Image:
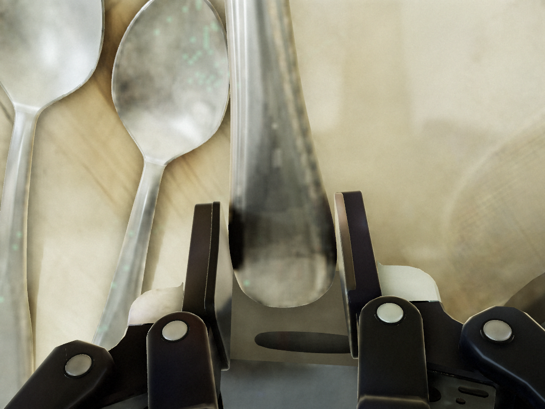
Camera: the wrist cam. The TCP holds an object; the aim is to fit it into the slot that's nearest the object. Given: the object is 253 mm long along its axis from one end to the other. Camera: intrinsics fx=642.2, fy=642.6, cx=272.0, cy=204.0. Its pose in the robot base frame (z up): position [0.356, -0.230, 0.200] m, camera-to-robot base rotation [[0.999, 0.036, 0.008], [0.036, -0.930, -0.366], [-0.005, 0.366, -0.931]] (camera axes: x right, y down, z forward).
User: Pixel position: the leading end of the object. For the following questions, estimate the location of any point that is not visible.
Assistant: (288, 305)

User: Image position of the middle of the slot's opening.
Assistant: (310, 342)

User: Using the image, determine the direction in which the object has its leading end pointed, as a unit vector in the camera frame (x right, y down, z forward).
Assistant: [0.09, 0.89, 0.44]

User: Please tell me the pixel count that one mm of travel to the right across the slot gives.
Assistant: 3.5

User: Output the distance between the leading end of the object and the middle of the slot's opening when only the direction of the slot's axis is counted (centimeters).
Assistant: 1.3

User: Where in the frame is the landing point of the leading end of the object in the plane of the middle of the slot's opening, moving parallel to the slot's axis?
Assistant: (286, 345)

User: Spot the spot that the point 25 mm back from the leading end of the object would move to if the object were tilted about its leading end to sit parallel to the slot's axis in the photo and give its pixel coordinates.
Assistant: (293, 221)

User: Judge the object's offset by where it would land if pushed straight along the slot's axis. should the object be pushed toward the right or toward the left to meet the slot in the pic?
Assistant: toward the right

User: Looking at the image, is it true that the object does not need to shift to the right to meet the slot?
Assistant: No

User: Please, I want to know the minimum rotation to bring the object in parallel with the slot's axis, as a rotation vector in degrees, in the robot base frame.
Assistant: [-5, 0, -8]

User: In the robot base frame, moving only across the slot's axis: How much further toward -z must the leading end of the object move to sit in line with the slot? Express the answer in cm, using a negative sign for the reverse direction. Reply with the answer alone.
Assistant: 0.2

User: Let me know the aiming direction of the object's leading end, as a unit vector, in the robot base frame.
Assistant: [0.13, -0.99, -0.09]

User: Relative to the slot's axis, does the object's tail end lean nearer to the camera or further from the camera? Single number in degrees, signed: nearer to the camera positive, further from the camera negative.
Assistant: 5.5

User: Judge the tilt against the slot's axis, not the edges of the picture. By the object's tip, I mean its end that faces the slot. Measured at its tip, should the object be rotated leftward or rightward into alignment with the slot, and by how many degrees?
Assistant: Leftward, 7.6°

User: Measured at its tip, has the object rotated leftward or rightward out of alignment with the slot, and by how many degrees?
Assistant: Rightward, 7.6°

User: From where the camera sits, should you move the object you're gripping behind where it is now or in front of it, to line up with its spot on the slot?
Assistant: Behind

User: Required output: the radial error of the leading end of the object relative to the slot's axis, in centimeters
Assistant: 0.7
